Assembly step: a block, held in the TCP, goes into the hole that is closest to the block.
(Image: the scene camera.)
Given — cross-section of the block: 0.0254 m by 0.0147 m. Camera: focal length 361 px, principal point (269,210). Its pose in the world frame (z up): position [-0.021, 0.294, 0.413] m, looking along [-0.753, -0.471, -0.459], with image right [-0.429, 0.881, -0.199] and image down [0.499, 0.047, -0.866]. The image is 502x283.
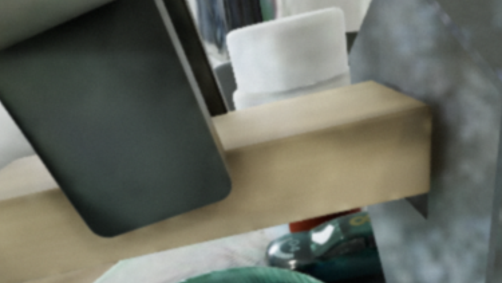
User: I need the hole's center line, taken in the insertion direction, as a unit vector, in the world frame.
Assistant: [-0.51, 0.86, 0.00]

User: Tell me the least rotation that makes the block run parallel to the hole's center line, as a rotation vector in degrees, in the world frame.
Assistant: [0, 0, -1]

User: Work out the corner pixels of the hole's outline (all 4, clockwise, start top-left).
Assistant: (373,106), (427,138), (427,221), (377,170)

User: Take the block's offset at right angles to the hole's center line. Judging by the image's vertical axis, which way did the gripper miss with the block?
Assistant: Up

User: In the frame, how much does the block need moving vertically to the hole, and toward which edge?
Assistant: 5.3 mm, toward the bottom edge

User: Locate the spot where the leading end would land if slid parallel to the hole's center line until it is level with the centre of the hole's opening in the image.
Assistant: (407,127)

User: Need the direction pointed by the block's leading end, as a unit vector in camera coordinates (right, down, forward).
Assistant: [0.98, -0.22, 0.00]

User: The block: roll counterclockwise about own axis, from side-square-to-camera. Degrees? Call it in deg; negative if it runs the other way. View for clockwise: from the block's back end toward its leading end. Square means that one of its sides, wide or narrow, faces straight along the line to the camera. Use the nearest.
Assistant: -21

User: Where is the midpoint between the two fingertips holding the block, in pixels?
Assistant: (177,165)

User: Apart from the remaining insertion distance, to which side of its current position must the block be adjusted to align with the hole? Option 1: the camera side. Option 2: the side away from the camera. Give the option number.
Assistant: 2

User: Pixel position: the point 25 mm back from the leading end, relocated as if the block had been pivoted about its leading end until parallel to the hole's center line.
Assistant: (268,159)

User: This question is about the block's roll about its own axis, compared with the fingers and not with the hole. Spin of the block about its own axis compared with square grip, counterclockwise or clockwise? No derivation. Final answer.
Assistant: counterclockwise

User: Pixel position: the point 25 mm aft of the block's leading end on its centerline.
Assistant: (268,158)

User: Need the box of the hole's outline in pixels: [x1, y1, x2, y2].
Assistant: [373, 106, 427, 221]

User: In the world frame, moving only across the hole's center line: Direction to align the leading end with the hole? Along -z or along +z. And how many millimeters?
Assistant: 7.9 mm -z

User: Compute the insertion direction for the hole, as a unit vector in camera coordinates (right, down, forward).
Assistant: [0.98, -0.22, -0.02]

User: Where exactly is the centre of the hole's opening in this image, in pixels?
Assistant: (397,157)

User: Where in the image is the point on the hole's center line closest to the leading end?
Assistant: (389,159)

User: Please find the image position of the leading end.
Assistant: (398,129)

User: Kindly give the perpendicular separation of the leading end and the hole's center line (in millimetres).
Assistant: 9.6
